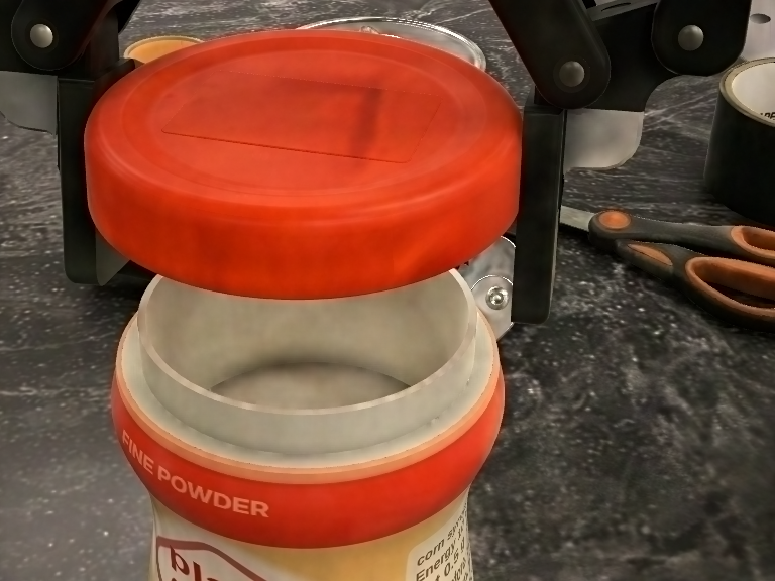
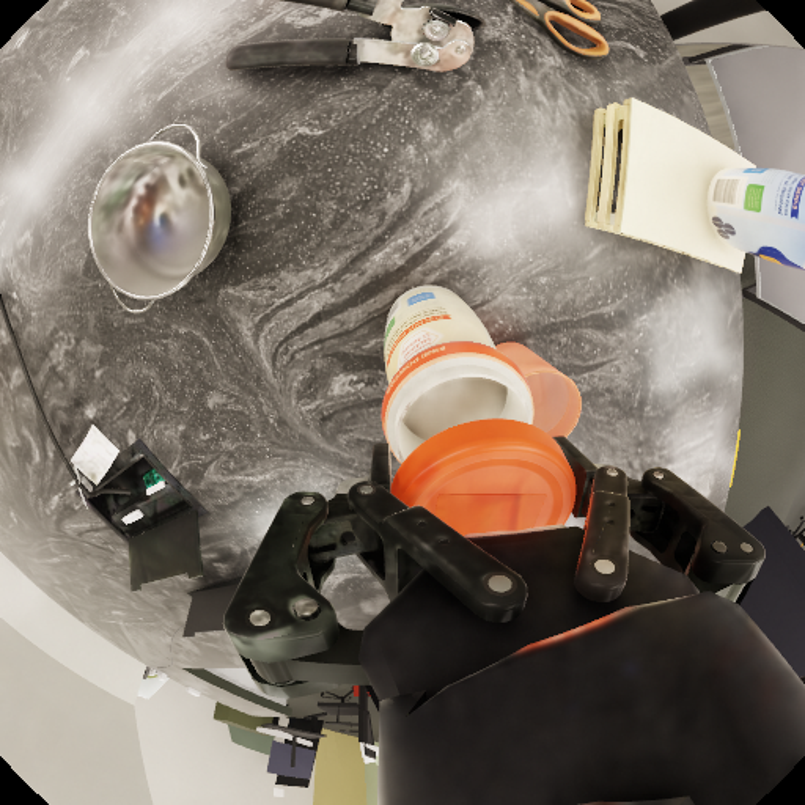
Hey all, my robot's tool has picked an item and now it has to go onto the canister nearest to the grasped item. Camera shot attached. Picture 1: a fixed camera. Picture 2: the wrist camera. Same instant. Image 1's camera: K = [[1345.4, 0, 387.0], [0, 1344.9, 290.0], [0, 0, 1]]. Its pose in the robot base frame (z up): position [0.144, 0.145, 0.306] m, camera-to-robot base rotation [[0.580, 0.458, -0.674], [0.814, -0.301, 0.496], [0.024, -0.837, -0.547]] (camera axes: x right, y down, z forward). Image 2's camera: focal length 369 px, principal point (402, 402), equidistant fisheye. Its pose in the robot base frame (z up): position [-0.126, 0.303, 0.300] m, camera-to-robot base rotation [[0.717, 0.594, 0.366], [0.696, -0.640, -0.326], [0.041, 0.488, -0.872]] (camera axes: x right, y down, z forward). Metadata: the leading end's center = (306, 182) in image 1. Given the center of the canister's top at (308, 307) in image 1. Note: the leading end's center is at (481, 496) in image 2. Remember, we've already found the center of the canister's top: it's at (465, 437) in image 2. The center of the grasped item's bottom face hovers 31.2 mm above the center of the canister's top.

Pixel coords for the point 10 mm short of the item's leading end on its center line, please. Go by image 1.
(305, 129)

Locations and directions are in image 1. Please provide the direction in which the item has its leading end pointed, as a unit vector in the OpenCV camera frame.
[-0.01, 0.84, 0.54]

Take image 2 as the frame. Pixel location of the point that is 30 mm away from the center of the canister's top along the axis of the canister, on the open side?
(478, 480)

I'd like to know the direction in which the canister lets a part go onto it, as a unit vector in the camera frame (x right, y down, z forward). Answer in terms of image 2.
[-0.04, -0.49, 0.87]

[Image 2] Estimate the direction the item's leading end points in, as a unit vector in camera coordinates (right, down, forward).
[-0.03, -0.48, 0.87]

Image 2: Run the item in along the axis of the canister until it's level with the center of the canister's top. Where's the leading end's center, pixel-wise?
(467, 450)

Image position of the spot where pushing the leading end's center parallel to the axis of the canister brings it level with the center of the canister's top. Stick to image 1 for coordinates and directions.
(308, 331)

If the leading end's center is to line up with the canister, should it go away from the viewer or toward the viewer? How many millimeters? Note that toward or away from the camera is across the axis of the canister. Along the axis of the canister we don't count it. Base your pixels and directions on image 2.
Toward, 8 mm

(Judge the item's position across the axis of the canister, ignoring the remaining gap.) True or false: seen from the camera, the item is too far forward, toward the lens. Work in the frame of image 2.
False

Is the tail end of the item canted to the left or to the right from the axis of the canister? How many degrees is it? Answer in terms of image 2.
Left, 1°

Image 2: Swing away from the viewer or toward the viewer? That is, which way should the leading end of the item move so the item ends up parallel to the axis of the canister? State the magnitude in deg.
Toward, 1°

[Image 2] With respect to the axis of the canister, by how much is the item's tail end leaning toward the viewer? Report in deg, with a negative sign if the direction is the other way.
+1

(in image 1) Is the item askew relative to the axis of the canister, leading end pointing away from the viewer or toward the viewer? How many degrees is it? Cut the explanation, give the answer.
Toward, 1°
